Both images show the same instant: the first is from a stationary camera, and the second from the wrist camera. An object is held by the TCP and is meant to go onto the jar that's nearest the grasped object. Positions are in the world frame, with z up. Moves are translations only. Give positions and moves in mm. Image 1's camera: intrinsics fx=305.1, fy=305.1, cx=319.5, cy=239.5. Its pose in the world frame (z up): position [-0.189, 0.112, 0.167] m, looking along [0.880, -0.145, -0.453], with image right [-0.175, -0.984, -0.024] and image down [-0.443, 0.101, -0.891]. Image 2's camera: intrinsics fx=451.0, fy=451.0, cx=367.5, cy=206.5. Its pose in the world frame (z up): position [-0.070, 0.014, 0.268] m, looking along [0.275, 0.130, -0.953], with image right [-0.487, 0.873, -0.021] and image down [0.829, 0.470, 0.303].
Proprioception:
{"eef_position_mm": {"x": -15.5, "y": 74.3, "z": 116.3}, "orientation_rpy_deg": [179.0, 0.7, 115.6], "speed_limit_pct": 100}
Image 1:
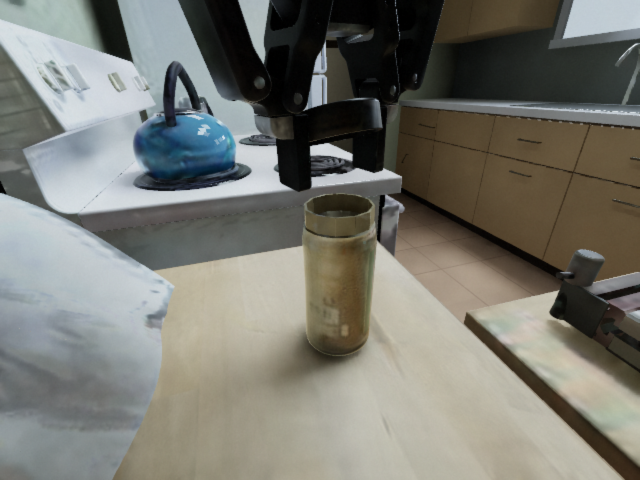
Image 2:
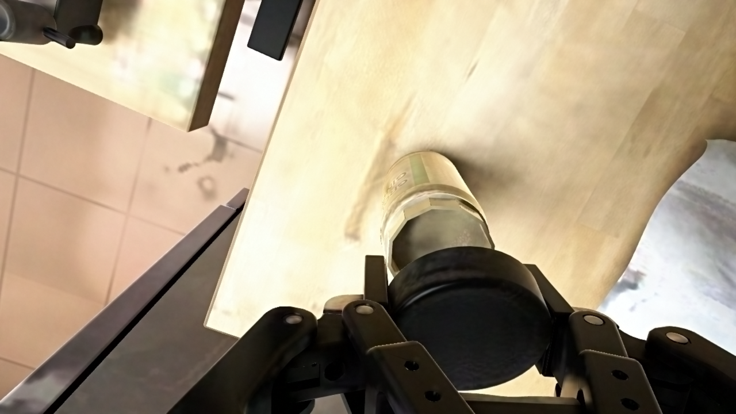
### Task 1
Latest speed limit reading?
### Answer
100%
